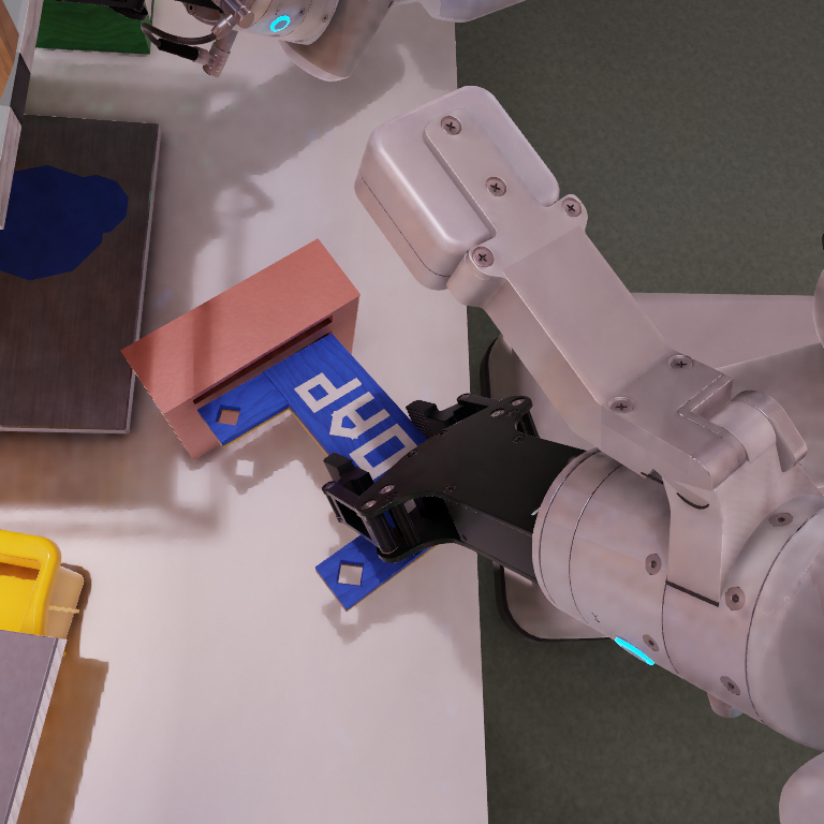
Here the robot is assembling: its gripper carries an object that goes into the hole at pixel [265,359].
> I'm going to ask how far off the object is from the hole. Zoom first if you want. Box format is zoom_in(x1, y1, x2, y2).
zoom_in(90, 250, 450, 610)
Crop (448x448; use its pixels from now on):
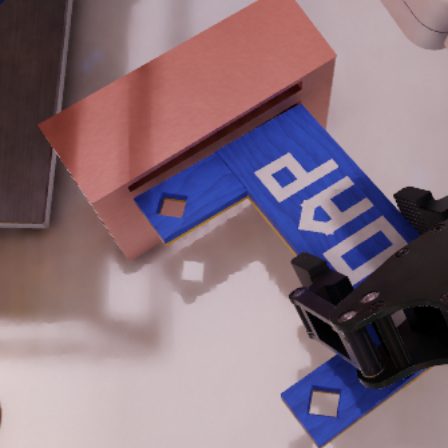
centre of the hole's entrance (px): (218, 135)
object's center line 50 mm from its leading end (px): (289, 235)
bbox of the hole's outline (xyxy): [128, 80, 302, 191]
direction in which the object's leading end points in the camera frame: [-0.62, -0.68, 0.38]
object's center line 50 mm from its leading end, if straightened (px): (288, 246)
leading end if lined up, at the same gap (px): (223, 142)
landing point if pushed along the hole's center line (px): (216, 146)

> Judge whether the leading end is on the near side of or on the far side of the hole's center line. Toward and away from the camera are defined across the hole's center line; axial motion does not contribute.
far side

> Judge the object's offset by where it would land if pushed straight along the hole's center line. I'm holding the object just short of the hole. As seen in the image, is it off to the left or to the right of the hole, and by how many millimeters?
To the left, 3.4 mm

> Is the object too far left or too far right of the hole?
left

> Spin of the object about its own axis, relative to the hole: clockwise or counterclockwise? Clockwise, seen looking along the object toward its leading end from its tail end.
clockwise

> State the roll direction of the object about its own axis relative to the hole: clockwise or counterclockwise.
clockwise

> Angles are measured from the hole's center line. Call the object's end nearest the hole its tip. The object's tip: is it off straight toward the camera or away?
Away, by 13.4°.

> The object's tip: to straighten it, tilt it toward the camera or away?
Toward, by 13.4°.
